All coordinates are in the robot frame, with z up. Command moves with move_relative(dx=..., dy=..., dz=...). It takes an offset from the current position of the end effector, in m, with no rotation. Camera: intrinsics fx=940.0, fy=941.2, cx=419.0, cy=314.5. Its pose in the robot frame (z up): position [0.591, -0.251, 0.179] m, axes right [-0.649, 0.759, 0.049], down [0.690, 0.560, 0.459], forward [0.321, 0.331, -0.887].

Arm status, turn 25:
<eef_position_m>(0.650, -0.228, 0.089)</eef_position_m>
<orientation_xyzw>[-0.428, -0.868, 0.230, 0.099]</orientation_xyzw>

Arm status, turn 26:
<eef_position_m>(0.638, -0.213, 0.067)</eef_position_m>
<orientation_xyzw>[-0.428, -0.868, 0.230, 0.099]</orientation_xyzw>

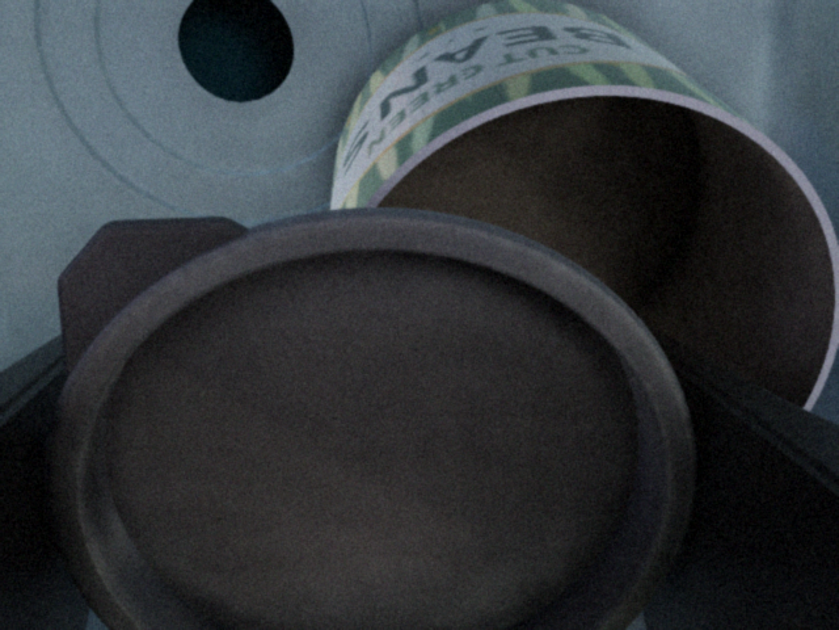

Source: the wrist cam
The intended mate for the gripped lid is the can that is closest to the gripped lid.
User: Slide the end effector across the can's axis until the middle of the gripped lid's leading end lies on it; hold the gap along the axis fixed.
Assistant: move_relative(dx=-0.022, dy=0.013, dz=0.000)

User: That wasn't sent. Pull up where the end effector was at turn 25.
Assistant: (0.650, -0.228, 0.089)

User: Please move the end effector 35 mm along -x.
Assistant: move_relative(dx=-0.035, dy=0.000, dz=0.000)

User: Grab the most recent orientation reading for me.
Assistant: [-0.428, -0.868, 0.230, 0.099]
